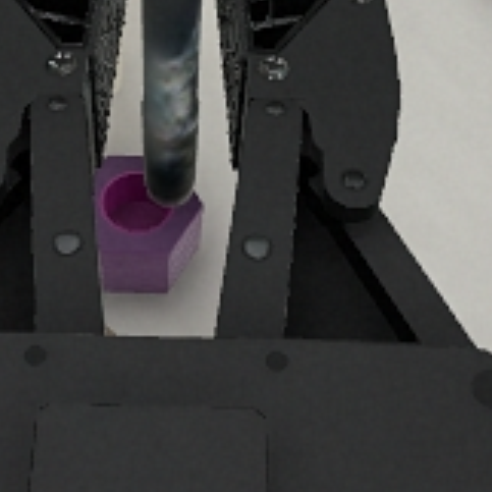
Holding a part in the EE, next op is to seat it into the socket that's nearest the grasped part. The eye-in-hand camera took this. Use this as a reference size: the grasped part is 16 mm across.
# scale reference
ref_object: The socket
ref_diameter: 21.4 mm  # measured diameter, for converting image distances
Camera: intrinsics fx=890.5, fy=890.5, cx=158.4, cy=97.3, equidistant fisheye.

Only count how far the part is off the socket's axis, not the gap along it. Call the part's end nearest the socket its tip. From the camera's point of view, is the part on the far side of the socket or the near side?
The far side
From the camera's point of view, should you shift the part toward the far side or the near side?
The near side
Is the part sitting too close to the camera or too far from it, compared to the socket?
Too far
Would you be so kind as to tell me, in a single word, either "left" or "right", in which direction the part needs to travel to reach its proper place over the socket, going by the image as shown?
left
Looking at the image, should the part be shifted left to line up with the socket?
Yes
